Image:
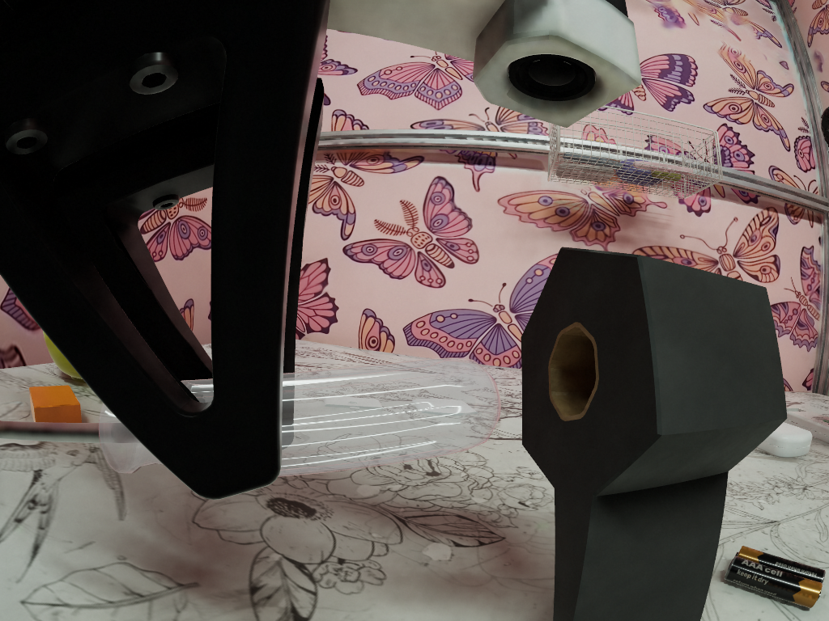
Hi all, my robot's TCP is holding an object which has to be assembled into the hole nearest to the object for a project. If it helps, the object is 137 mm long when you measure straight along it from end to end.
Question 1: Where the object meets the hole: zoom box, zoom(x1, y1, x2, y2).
zoom(230, 170, 670, 610)
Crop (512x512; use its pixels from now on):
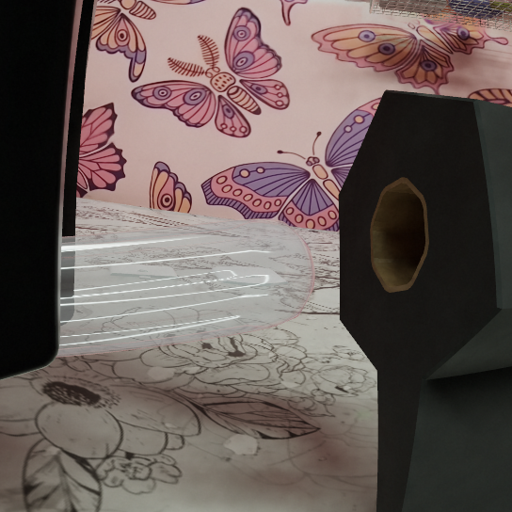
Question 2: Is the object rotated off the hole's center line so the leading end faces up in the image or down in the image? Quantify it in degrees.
11° up
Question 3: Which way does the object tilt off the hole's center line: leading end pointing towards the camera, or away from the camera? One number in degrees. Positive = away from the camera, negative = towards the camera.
4
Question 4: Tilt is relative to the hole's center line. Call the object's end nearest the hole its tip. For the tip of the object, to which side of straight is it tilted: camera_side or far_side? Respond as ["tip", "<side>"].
["tip", "far_side"]
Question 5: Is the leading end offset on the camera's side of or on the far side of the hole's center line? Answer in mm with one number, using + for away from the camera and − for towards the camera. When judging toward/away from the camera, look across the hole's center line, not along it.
-2
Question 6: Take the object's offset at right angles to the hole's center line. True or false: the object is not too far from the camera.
True
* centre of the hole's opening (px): (396, 235)
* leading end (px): (306, 265)
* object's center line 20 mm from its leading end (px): (190, 284)
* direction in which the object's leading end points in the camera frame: [0.97, -0.08, 0.24]
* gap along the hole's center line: 19 mm
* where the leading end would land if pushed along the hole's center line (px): (400, 268)
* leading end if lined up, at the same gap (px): (305, 230)
